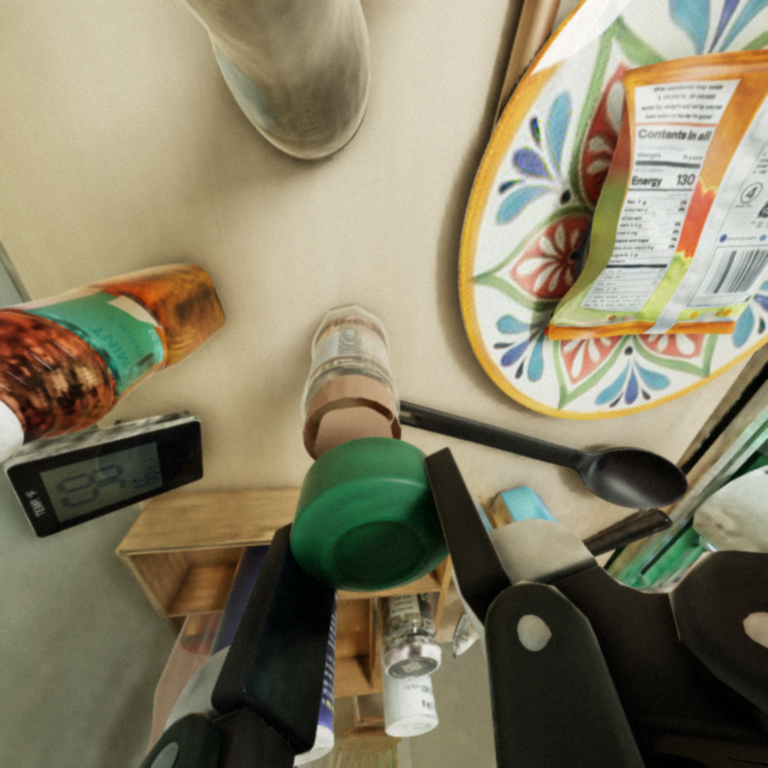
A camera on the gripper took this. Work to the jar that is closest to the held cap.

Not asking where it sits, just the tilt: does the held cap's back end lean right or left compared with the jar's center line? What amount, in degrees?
0 degrees
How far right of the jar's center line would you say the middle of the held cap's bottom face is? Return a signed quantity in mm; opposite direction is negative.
+5.0
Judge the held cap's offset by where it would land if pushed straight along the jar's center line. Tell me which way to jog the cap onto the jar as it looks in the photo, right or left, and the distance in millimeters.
Left, 5.0 millimeters
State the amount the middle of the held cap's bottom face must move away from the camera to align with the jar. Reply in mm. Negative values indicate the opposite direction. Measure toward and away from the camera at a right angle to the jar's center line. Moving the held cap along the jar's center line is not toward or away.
+0.4
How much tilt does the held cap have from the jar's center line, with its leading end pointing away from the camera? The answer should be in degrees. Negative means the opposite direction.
+4
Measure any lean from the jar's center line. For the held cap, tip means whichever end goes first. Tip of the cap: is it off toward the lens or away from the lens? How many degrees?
Away from the lens, 4°
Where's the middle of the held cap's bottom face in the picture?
(372, 492)
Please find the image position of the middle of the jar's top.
(354, 440)
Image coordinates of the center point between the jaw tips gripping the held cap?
(378, 510)
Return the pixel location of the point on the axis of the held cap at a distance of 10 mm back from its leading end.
(374, 521)
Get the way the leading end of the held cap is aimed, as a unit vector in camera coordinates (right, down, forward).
[-0.11, -0.44, 0.89]
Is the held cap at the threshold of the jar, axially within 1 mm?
No
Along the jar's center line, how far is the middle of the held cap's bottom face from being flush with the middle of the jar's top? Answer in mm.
24.0 mm
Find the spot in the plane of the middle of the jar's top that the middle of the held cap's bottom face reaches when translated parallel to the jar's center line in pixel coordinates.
(367, 439)
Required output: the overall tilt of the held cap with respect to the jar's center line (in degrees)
4 degrees
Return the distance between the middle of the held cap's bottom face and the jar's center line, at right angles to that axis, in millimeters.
5.0 mm
